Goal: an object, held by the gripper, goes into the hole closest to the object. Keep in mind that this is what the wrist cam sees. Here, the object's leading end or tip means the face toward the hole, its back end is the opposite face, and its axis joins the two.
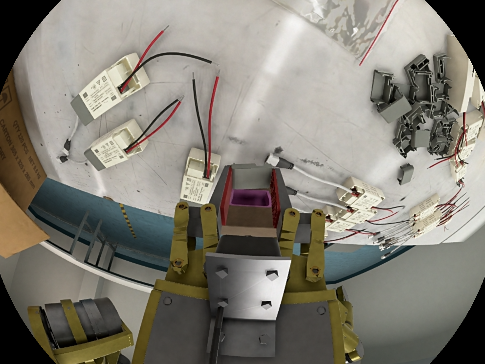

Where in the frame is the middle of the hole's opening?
x=250, y=197
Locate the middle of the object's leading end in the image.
x=250, y=184
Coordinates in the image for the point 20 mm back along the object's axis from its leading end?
x=251, y=167
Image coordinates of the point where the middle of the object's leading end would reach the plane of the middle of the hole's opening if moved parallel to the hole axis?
x=248, y=197
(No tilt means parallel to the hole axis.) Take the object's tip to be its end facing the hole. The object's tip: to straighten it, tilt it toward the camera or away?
Away, by 11°.
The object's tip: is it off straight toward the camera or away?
Toward, by 11°.
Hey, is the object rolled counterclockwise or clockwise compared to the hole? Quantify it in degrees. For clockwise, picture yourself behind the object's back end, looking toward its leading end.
counterclockwise, 5 degrees
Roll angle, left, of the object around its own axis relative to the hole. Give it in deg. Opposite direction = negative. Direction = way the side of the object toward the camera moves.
-5
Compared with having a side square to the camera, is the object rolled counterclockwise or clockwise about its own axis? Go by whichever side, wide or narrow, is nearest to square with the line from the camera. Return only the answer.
counterclockwise
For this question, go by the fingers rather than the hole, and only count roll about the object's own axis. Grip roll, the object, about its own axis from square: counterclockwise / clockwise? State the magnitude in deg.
counterclockwise, 8 degrees
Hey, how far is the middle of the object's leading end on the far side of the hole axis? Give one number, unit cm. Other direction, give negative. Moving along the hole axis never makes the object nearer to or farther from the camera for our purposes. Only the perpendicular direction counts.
+0.01
